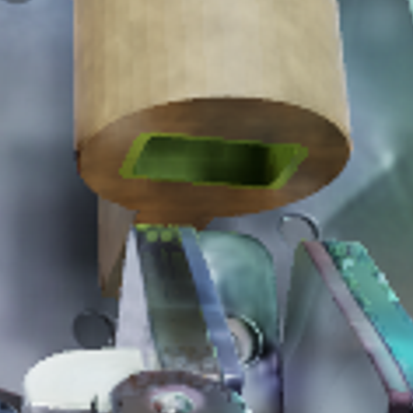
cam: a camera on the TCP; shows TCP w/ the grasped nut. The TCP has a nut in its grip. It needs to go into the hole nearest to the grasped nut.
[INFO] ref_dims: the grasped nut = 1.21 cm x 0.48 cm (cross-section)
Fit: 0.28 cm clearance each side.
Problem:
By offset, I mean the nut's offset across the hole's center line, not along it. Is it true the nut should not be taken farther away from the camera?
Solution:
Yes

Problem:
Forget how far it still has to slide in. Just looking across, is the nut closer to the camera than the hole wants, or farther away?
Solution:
farther away

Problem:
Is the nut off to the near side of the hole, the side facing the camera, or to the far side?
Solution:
far

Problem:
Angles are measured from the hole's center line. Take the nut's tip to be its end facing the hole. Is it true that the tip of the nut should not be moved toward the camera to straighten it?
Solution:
Yes

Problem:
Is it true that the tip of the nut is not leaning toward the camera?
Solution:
No

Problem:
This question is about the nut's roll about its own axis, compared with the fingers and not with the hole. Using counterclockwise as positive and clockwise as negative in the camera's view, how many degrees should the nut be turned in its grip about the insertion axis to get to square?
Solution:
+9°
